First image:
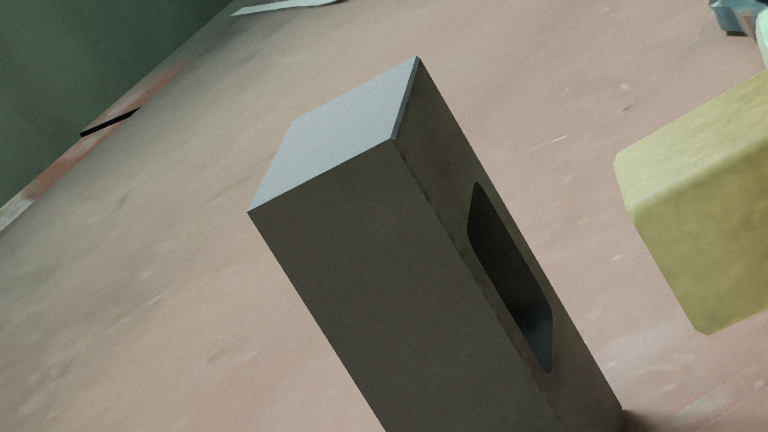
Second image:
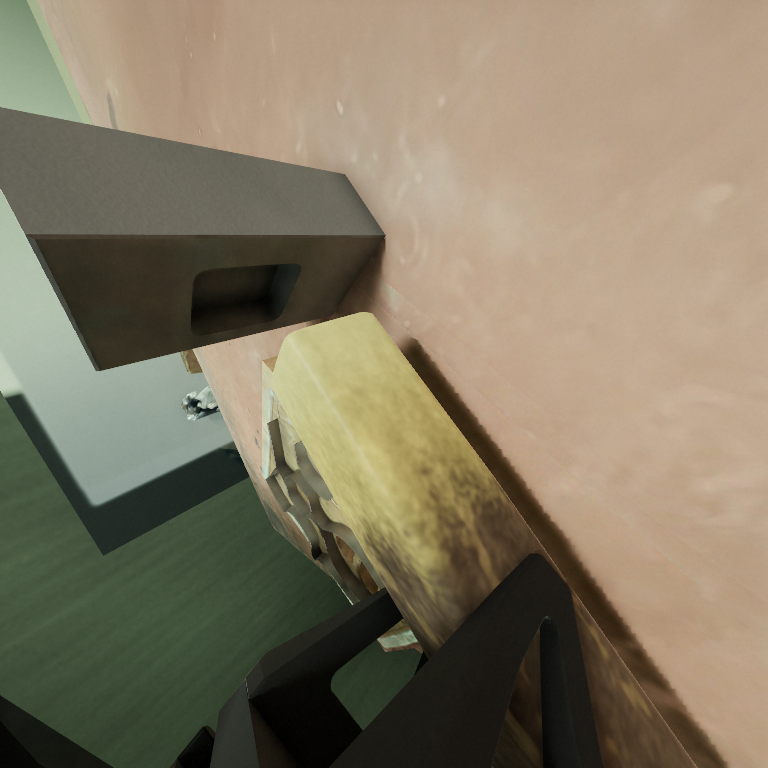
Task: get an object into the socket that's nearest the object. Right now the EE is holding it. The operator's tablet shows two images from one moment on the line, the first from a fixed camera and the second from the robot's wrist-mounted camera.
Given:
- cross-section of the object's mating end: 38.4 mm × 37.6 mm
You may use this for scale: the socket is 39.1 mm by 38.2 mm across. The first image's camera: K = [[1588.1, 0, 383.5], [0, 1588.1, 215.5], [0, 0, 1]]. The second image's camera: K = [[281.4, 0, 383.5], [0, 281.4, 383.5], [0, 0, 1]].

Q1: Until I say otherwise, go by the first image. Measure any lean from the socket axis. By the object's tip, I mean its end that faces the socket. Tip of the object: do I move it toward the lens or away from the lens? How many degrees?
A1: Away from the lens, 3°
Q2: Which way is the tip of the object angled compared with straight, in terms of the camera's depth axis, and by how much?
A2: Toward the camera, 3°
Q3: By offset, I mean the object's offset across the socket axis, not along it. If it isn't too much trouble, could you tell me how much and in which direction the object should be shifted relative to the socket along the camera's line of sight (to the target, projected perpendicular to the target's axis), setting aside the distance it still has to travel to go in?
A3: 12.0 mm toward the camera
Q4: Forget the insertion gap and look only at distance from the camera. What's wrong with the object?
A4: Too far from the camera.
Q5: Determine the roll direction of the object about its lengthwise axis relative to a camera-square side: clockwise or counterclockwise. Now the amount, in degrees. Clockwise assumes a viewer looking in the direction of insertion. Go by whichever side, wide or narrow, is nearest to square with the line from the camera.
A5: 26° counterclockwise
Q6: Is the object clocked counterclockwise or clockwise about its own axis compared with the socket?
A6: Counterclockwise
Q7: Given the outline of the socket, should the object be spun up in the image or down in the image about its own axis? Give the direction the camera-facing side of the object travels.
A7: Up
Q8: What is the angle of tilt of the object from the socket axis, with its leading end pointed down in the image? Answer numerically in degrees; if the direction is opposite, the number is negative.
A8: 2
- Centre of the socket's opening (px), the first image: (512, 275)
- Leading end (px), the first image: (652, 247)
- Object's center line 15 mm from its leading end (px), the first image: (711, 217)
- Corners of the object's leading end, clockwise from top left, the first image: (606, 155), (676, 275), (700, 345), (625, 215)
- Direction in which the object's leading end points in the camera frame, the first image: [-0.86, 0.46, 0.22]
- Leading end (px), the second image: (317, 345)
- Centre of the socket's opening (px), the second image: (247, 300)
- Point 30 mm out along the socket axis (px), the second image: (285, 365)
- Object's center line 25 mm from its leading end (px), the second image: (352, 399)
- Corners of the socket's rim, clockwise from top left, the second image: (192, 270), (305, 262), (279, 319), (190, 338)
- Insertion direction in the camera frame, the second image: [-0.53, -0.84, 0.08]
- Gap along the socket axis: 29.8 mm
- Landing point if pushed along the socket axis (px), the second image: (279, 283)
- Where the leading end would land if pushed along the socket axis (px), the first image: (536, 301)
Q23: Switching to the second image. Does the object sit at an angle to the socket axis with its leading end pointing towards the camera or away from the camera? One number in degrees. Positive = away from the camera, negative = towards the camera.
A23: 3
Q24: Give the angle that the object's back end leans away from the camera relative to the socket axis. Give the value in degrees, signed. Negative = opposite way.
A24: -3
